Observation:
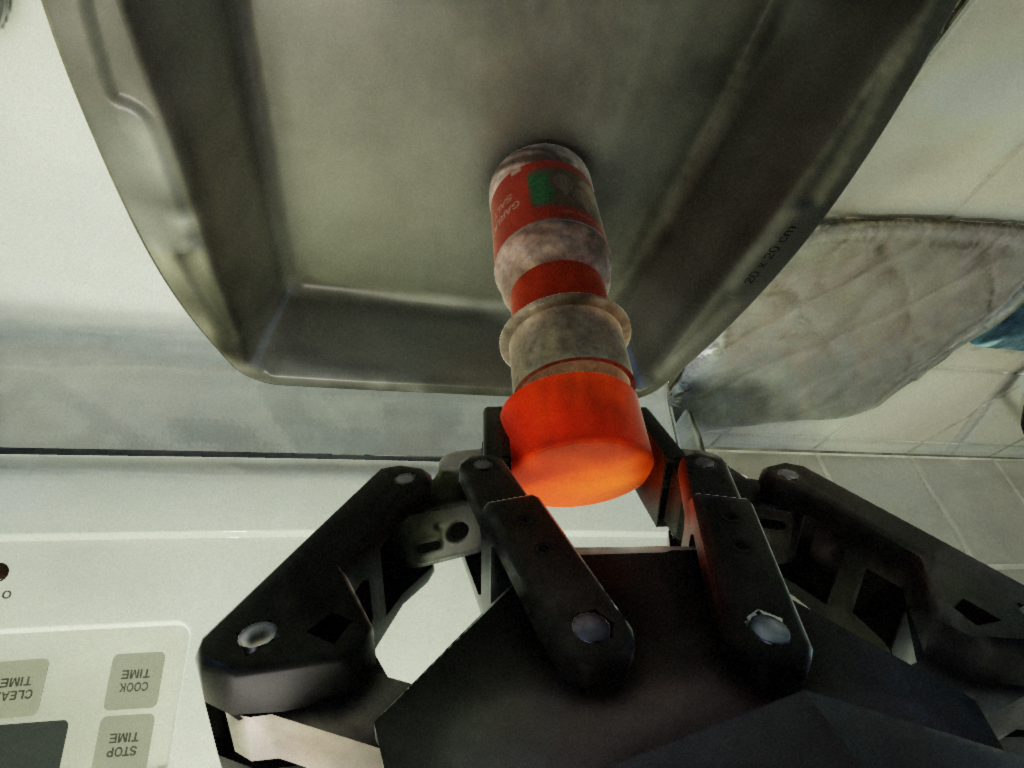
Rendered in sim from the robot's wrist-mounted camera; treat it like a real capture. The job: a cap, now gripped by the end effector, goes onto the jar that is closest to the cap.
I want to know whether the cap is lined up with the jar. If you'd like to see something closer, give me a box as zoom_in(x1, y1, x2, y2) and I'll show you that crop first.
zoom_in(480, 270, 710, 500)
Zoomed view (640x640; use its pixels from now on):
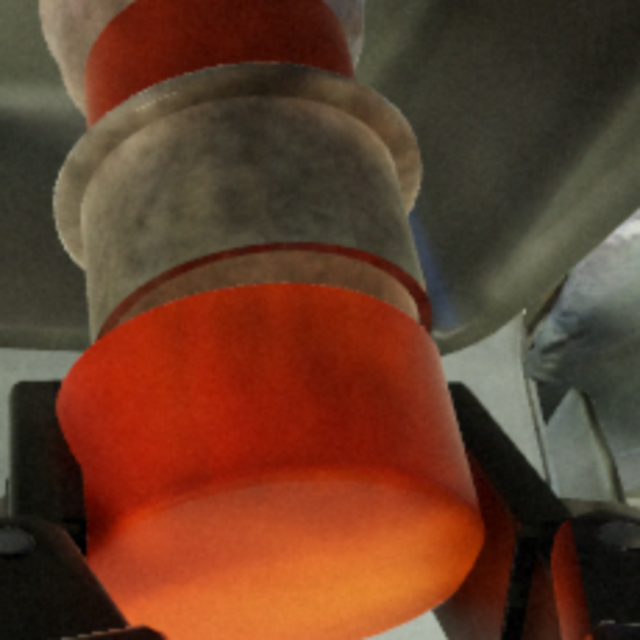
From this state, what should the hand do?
Move the cap 2.6 mm to the right and 2.3 mm nearer to the camera. Then slide it straight on.
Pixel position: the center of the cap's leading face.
[247, 398]
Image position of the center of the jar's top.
[262, 349]
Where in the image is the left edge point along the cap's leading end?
[59, 428]
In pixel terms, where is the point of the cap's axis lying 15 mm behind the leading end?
[265, 516]
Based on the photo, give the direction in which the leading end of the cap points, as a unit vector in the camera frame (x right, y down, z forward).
[-0.07, -0.80, 0.59]
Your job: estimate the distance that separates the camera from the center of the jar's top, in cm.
16.3 cm
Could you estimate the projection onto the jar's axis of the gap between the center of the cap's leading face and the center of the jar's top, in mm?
4.6
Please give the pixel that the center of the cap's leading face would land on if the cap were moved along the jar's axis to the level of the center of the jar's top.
[241, 364]
